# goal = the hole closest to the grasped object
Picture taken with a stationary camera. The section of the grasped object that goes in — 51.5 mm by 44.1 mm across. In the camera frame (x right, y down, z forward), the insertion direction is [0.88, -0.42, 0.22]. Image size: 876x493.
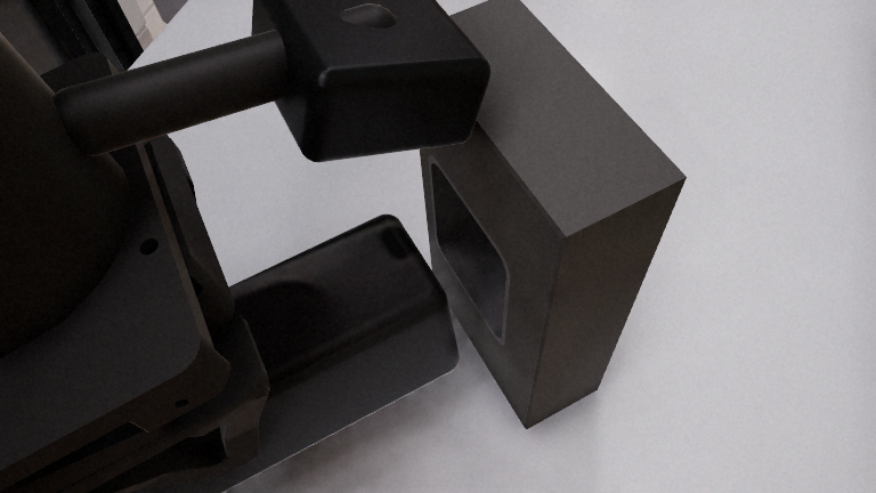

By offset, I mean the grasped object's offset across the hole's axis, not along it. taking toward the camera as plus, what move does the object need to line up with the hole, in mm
+12 mm

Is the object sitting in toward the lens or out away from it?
out

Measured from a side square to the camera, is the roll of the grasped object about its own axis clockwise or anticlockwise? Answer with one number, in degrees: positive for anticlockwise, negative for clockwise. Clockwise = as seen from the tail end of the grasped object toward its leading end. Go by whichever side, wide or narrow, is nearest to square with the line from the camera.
32.2

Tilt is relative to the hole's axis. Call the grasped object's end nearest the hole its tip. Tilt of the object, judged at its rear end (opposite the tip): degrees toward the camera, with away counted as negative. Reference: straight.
-1.5°

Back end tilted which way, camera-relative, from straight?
Away from the camera.

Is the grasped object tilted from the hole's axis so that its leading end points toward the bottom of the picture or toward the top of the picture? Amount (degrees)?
0.8° up

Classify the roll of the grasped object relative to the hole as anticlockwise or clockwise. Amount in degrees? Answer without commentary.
5.2° anticlockwise
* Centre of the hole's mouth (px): (467, 254)
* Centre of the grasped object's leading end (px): (429, 288)
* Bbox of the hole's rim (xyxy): [430, 155, 507, 344]
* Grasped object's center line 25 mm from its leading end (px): (365, 320)
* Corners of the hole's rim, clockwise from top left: (430, 155), (507, 265), (501, 344), (437, 246)
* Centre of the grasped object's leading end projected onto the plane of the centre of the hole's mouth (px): (465, 270)
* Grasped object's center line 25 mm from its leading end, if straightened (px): (365, 319)
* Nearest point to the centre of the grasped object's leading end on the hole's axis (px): (429, 273)
